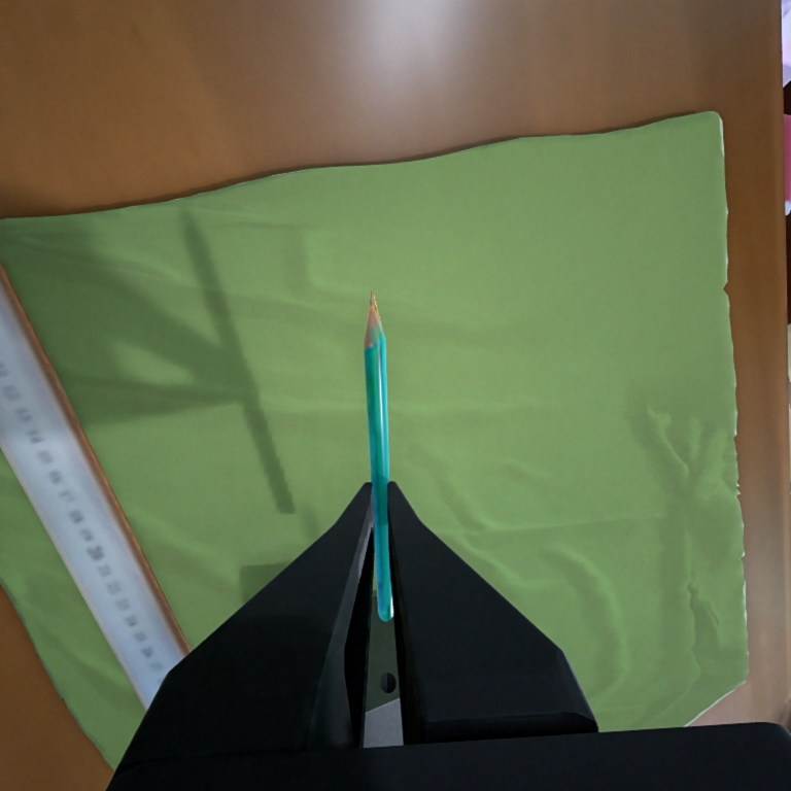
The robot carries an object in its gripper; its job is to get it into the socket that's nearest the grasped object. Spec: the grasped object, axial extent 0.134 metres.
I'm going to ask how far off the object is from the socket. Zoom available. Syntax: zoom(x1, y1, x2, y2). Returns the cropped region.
zoom(270, 520, 470, 720)
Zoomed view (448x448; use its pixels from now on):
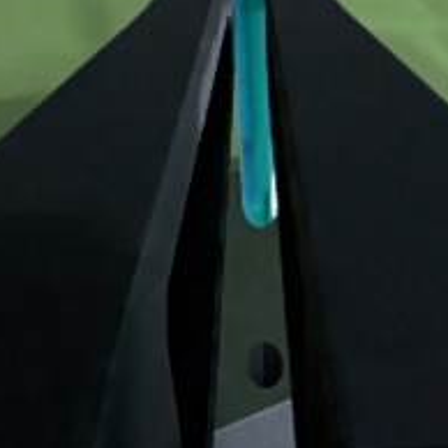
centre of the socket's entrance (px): (264, 364)
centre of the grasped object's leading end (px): (259, 210)
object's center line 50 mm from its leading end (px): (251, 9)
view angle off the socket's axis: 39°
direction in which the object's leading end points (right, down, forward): [0.02, 0.93, 0.36]
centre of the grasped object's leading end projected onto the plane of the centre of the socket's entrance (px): (263, 354)
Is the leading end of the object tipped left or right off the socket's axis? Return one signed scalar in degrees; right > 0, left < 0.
1
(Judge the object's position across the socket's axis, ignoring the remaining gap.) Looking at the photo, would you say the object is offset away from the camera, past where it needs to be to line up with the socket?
Yes
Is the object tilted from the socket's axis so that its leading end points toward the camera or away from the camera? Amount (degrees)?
away, 13°
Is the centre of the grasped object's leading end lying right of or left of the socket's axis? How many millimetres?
0 mm
